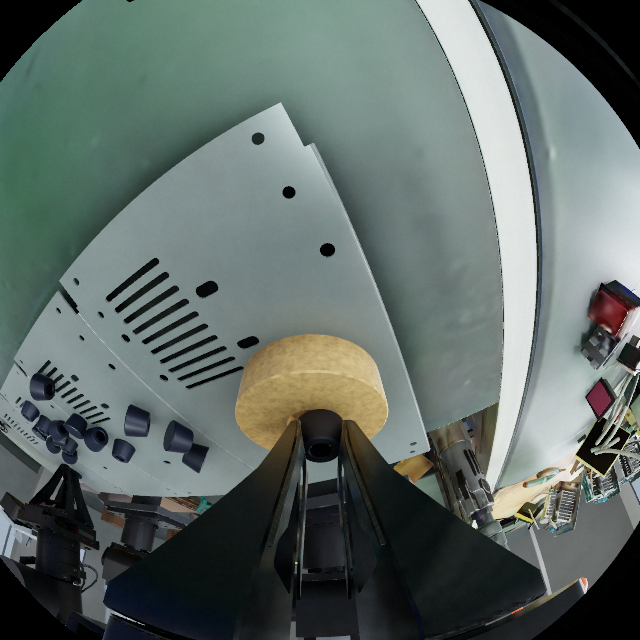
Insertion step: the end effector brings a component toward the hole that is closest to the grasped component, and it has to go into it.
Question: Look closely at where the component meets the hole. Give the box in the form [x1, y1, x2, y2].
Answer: [250, 360, 390, 500]
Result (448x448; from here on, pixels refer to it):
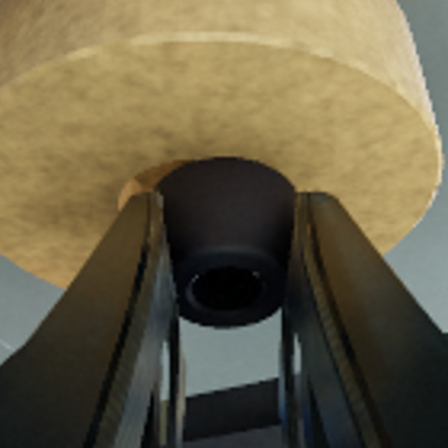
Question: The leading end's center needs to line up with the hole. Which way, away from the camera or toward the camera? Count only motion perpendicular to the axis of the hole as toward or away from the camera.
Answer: away
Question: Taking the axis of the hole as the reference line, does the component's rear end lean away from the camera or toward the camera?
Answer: toward
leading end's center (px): (223, 211)
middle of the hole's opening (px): (198, 205)
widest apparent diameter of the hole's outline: 160 px
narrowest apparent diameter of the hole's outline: 86 px
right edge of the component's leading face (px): (301, 208)
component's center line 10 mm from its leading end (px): (226, 274)
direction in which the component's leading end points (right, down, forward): [-0.03, -0.38, 0.92]
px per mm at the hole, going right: 8.2
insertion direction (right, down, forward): [-0.05, -0.58, 0.82]
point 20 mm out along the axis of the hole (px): (204, 352)
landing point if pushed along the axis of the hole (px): (222, 190)
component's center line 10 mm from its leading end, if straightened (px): (227, 285)
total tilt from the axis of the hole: 13 degrees
